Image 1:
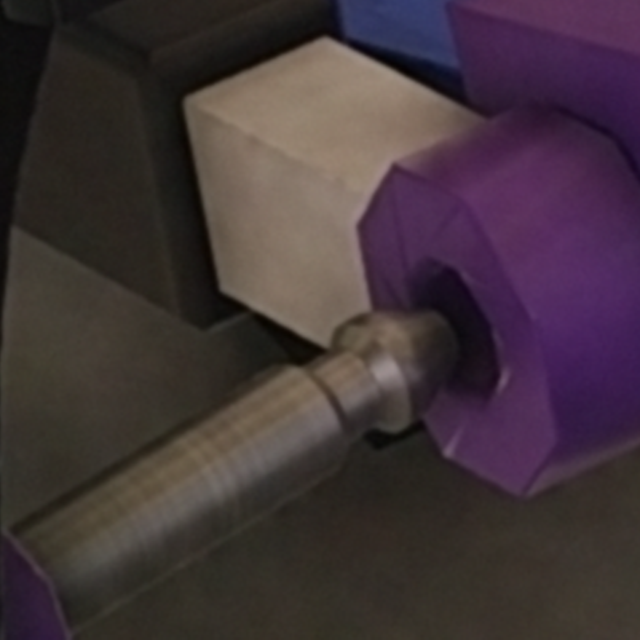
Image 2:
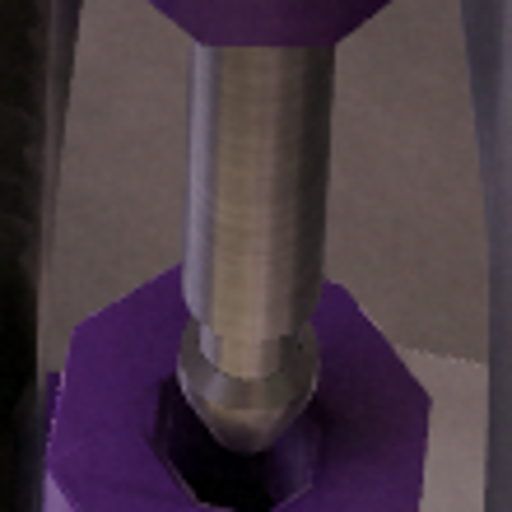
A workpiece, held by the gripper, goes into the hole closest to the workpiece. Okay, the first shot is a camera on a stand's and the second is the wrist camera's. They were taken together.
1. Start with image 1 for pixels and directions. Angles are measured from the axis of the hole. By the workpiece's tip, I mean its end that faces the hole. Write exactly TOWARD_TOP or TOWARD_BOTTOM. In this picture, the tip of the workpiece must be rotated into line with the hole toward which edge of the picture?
TOWARD_BOTTOM
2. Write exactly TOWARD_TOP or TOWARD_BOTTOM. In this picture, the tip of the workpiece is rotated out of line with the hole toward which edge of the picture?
TOWARD_TOP
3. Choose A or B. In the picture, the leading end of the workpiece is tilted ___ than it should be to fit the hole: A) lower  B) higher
B
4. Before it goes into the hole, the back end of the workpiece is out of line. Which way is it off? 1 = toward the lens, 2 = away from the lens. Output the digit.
1
